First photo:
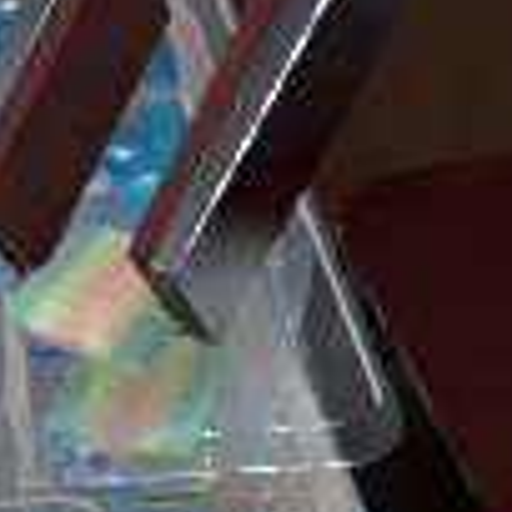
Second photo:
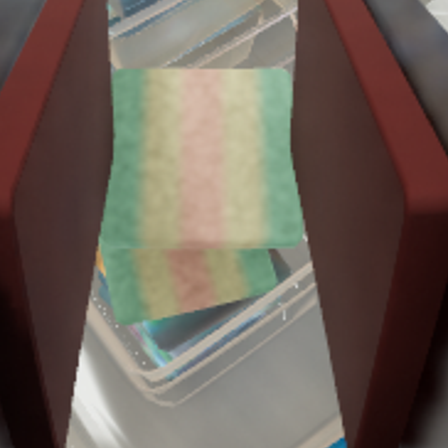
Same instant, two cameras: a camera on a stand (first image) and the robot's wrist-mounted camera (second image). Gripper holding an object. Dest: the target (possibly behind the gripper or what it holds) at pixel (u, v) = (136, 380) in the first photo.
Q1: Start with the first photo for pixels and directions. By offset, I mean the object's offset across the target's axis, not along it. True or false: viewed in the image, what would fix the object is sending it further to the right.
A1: True

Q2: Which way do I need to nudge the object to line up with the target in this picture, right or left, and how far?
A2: Right, 3.4 mm

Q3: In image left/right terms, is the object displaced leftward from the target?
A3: Yes

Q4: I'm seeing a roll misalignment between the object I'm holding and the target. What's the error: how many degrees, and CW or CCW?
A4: 14° CW

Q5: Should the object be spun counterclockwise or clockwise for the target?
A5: Counterclockwise

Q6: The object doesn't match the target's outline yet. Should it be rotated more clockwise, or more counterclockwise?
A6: It should be rotated more counterclockwise.
